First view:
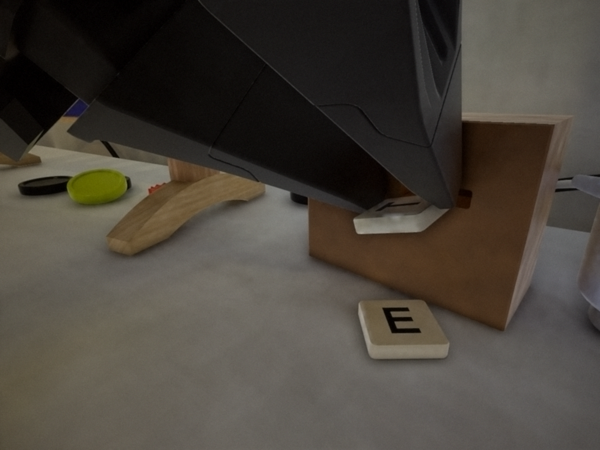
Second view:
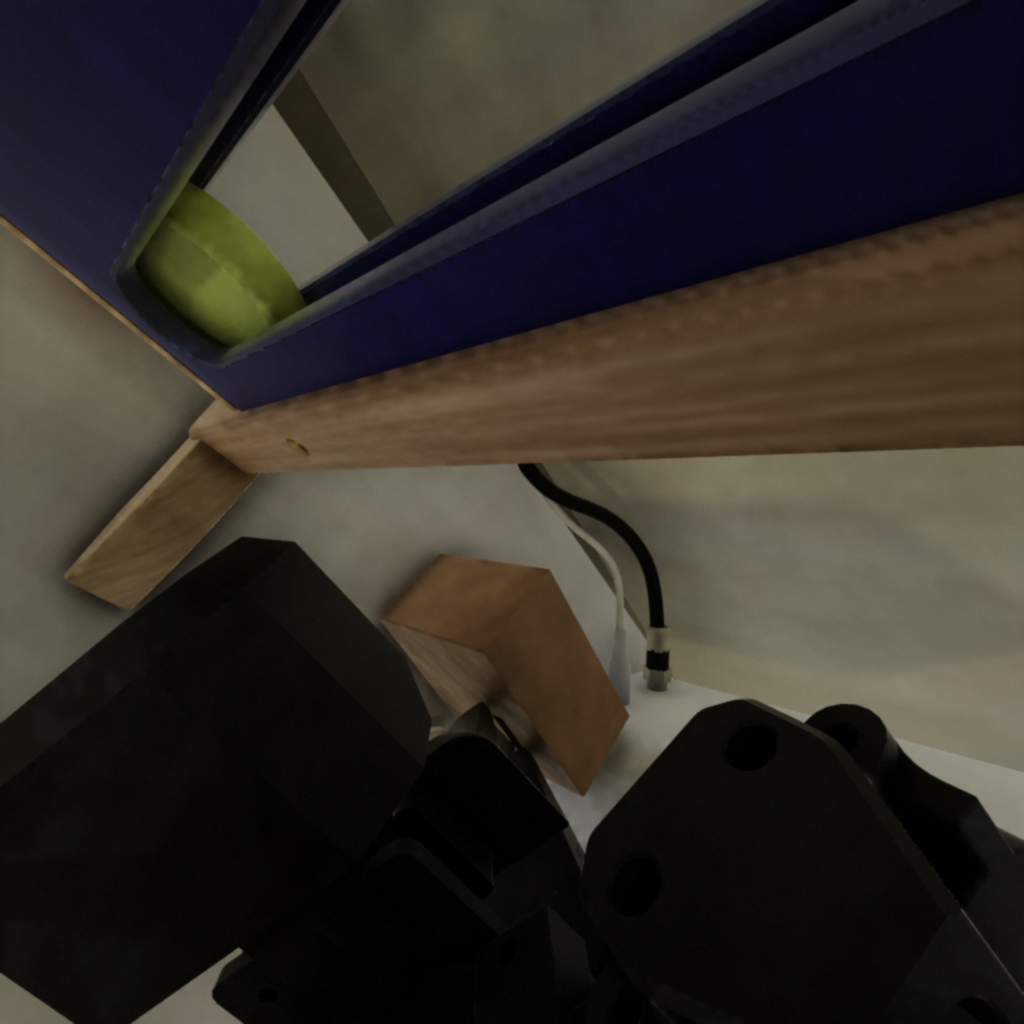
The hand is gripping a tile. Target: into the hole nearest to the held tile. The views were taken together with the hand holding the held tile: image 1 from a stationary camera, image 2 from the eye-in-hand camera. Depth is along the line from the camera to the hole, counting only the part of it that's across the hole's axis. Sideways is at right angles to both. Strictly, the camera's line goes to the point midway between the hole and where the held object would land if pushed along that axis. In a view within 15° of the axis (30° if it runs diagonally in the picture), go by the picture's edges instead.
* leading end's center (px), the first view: (417, 202)
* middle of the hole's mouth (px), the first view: (433, 193)
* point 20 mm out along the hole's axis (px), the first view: (398, 211)
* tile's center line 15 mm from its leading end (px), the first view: (392, 219)
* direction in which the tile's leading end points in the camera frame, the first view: [0.66, -0.34, 0.67]
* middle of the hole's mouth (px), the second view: (509, 734)
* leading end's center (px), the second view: (496, 727)
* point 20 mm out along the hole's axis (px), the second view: (472, 788)
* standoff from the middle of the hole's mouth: 1.2 mm
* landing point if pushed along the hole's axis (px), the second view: (498, 724)
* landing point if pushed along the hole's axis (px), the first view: (419, 201)
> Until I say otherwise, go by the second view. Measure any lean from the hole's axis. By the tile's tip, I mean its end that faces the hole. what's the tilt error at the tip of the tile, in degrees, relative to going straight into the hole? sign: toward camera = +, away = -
+3°
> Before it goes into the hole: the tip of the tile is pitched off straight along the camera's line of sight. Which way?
Toward the lens
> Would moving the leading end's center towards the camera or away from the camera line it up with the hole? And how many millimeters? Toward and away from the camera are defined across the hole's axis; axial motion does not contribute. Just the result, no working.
away, 0.6 mm
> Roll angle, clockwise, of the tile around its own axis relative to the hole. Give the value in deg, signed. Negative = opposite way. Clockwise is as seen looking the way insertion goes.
-17
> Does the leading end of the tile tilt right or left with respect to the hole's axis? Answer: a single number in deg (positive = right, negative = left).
1
